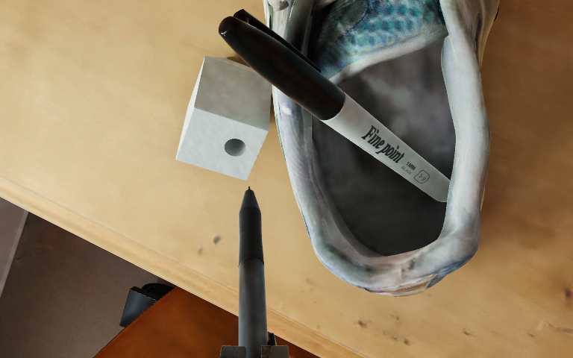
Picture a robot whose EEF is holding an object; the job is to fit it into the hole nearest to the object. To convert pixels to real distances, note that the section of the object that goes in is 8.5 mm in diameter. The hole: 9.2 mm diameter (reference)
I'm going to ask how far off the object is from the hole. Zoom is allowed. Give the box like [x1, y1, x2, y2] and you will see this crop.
[160, 90, 320, 250]
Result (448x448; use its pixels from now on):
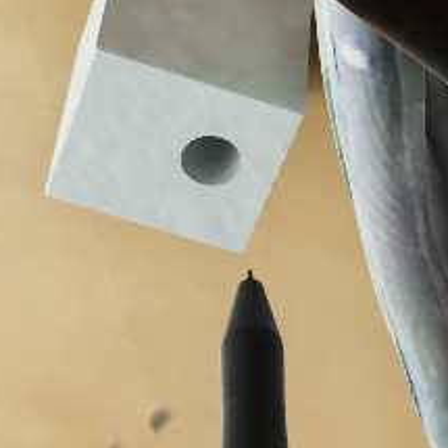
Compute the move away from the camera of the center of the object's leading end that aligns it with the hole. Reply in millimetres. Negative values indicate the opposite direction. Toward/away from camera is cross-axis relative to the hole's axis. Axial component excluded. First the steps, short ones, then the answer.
Leading end at [249, 270], hole at [210, 160]
Gap along the axis ≈ 12.5 mm
Pushed straight in, it lands at [254, 218]
Its miss has a component of 52.4 px away from the camera
Scale that way ≈ 5.29 px/mm
Offset = 52.4 / 5.29 = 9.9 mm
=> -9.9
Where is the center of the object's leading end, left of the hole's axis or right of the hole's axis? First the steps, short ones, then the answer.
Leading end at [249, 270], hole at [210, 160]
Gap along the axis ≈ 12.5 mm
Pushed straight in, it lands at [254, 218]
Its miss has a component of 48.8 px right
Scale that way ≈ 6.62 px/mm
Offset = 48.8 / 6.62 = 7.4 mm
=> Right
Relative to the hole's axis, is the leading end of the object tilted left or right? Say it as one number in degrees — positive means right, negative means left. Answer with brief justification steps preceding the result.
Leading end at [249, 270]
30 mm back along its center line: [256, 394]
If it were straight, that would be at [237, 412]
The difference has a component of 16.7 px right
At about 7.44 px/mm, that's 16.7 / 7.44 = 2.2 mm
Its rear end leans asin(2.2 / 30) = 4° that way, so its leading end points left
=> -4
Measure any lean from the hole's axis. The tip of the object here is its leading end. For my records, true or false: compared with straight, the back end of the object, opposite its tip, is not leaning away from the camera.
True
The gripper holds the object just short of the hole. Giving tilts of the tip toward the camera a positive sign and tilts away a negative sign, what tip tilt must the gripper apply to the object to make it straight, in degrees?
+6°
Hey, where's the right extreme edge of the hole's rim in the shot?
[241, 164]
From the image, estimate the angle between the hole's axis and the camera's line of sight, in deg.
36°
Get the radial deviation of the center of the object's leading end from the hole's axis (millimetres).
12.4 mm
